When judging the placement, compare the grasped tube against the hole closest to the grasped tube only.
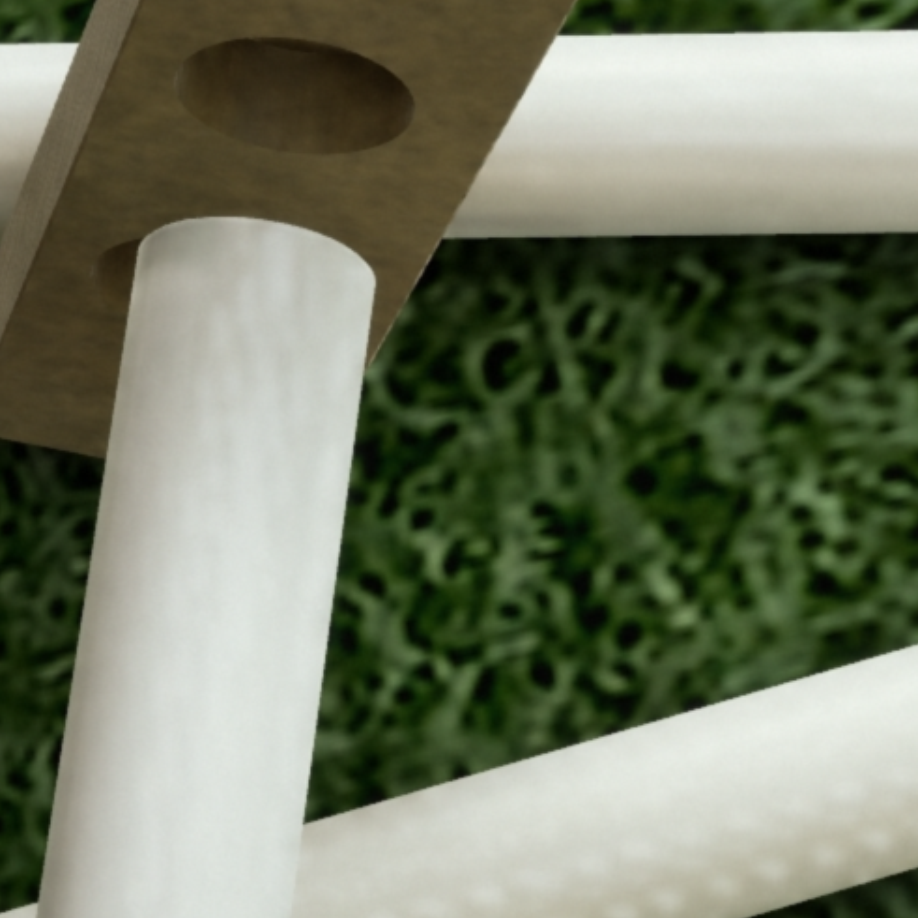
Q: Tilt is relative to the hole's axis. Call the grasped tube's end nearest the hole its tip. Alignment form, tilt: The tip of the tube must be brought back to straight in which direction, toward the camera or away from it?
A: The tip must be brought back 3.1° away from the camera.
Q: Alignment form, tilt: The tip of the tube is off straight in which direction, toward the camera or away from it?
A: The tip is off straight by 3.1° toward the camera.
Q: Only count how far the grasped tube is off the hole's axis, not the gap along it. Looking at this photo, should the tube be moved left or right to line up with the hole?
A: It should be moved right.
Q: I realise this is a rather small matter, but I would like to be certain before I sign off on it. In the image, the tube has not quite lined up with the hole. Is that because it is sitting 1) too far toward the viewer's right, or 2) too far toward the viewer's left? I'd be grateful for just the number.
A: 2
